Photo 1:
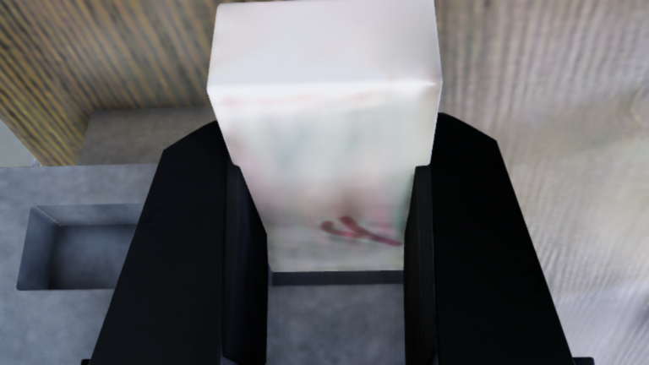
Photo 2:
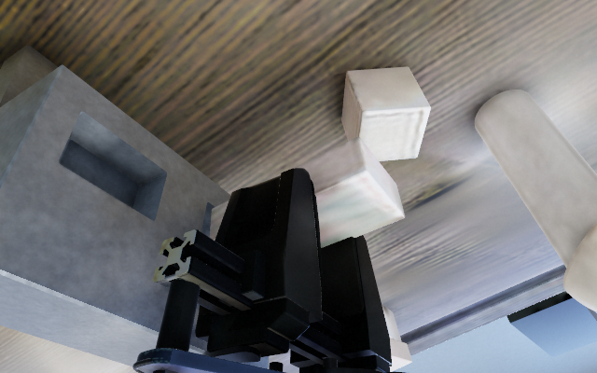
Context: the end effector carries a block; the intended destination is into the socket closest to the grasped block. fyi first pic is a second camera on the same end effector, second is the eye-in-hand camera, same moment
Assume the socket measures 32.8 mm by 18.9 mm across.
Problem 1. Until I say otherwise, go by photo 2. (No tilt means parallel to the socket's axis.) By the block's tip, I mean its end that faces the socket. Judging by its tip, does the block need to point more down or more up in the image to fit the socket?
up
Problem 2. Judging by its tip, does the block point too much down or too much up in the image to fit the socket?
down
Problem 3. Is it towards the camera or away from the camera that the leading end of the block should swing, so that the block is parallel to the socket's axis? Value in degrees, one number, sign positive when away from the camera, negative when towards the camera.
4
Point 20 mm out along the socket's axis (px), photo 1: (339, 206)
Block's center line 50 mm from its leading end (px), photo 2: (357, 189)
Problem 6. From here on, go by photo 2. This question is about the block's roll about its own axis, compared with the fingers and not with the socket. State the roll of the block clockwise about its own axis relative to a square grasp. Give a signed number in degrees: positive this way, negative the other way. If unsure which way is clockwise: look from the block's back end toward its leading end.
-1
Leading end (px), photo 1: (341, 238)
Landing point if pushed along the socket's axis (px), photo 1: (342, 240)
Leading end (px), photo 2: (236, 243)
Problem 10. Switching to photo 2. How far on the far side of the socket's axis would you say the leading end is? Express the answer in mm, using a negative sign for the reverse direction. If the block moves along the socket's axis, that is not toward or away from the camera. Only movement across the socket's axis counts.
-0.1
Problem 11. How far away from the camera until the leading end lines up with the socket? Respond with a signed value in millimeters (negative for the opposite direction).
0.1
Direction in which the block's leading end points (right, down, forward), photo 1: [0.06, 0.50, 0.86]
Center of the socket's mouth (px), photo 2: (233, 244)
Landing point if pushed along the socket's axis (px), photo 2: (233, 244)
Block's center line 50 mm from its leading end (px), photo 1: (328, 86)
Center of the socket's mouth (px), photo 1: (342, 240)
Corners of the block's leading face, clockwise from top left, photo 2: (210, 208), (259, 243), (259, 276), (208, 243)
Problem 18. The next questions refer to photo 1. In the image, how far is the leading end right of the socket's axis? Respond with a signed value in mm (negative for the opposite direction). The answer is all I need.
-0.1
